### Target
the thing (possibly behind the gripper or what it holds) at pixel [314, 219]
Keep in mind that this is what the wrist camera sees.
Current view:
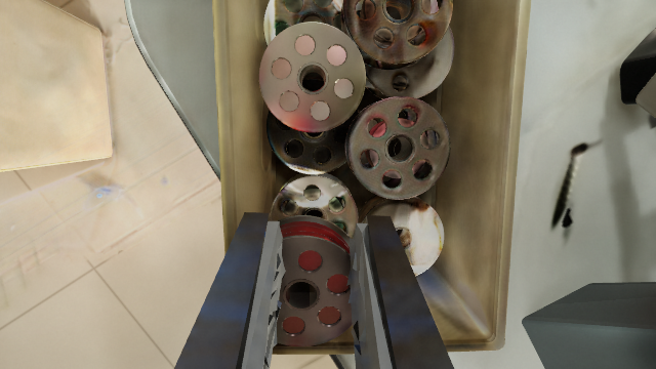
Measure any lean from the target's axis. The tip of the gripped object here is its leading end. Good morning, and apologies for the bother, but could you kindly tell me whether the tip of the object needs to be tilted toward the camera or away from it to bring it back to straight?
Away

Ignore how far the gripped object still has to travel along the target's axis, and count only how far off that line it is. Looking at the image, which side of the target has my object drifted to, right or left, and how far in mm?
Left, 2.1 mm

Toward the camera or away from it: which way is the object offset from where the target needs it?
Away

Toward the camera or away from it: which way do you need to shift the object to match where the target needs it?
Toward

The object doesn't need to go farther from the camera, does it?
No, it doesn't.
